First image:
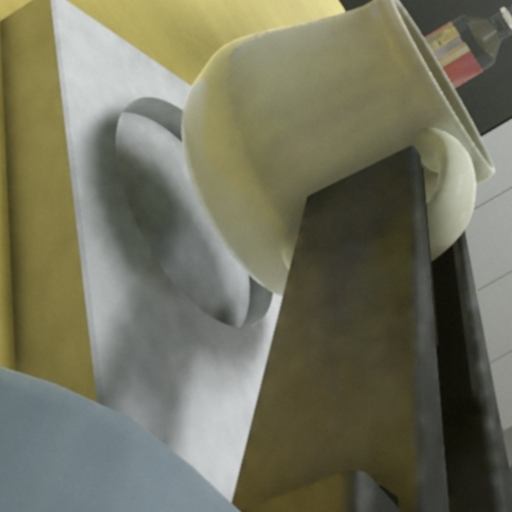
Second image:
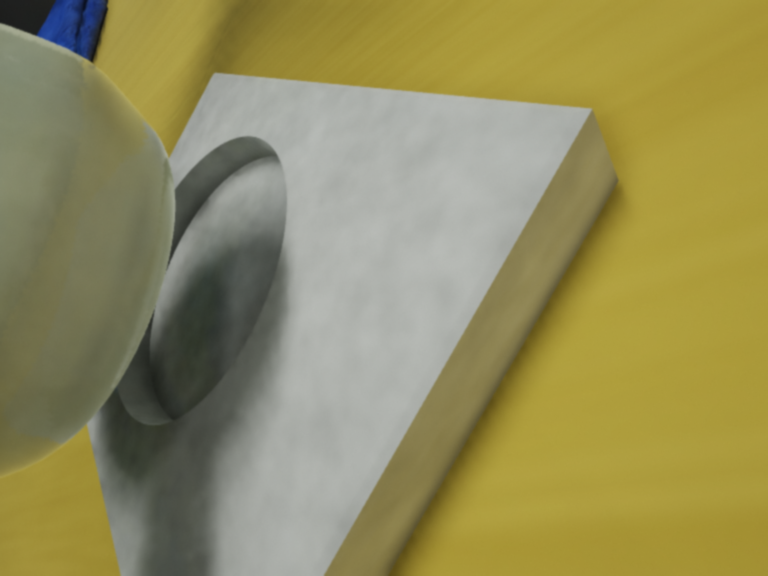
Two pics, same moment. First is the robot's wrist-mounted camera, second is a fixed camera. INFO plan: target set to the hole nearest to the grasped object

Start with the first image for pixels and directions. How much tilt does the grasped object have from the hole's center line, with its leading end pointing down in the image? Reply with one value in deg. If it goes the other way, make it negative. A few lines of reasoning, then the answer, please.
Leading end at (246, 193)
50 mm back along its center line: (383, 114)
If it were straight, that would be at (382, 111)
The difference has a component of 2.9 px down in the image
At about 3.29 px/mm, that's 2.9 / 3.29 = 0.9 mm
Its back end leans asin(0.9 / 50) = 1° that way, so its leading end points up in the image
So: -1
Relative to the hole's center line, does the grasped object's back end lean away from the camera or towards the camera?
towards
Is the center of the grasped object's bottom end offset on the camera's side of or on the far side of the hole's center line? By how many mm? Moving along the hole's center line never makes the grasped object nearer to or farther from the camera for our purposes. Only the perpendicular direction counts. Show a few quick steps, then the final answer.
The first image: leading end at (246, 193), hole at (203, 204)
The second image: leading end at (102, 287), hole at (187, 269)
Let g be the gap along the axis, d the offset away from the first image's camera, and s the offset downward in the first image
s ≈ 4.0 mm
In the first image it looks 12.6 mm out along the axis: 0.91 g + 0.42 d = 12.6
In the second image it looks 10.5 mm across the axis (down is positive): -0.95 d - 0.3 s = 10.5
Solving: g = 19.5 mm, d = -12.3 mm
So: camera's side, 12.3 mm
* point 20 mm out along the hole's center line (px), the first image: (253, 174)
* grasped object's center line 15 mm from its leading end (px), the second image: (20, 267)
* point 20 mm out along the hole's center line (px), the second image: (109, 241)
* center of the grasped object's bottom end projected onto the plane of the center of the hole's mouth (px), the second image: (184, 309)
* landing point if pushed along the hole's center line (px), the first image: (194, 224)
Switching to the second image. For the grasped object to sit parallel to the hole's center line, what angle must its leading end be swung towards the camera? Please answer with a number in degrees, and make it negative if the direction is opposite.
1
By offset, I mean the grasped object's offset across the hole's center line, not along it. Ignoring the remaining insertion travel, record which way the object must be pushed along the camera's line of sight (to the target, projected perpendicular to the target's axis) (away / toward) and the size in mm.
Away, 7.0 mm
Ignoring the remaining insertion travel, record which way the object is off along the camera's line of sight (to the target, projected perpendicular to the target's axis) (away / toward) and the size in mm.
Toward, 7.0 mm
